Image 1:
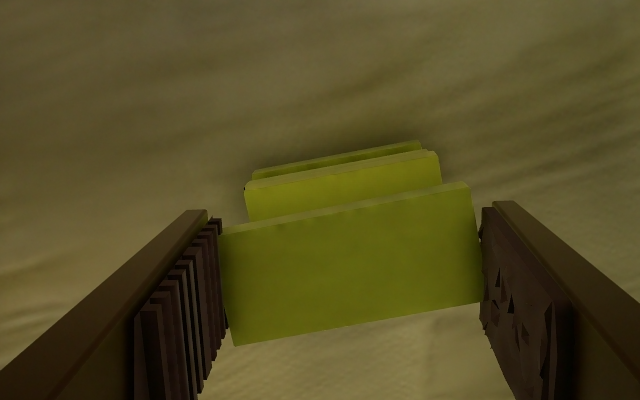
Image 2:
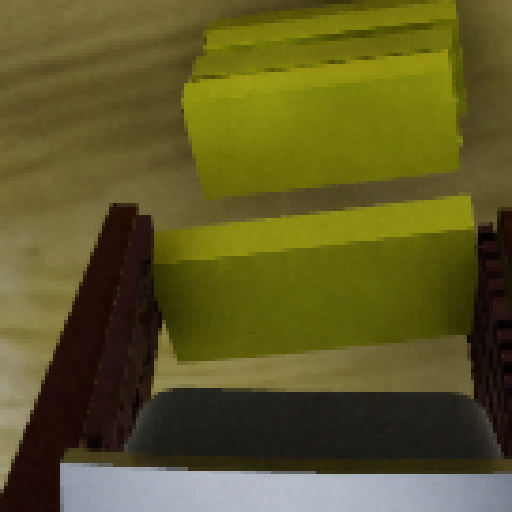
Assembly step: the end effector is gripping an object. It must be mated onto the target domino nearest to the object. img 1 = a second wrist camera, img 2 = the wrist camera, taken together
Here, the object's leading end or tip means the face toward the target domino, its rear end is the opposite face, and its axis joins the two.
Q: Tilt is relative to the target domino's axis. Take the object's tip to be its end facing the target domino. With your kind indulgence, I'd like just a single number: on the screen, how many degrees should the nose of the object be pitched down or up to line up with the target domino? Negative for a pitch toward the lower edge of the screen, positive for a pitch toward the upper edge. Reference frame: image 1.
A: +2.3°
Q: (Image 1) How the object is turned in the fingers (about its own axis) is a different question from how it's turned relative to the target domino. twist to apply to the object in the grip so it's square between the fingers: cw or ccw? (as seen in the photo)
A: cw
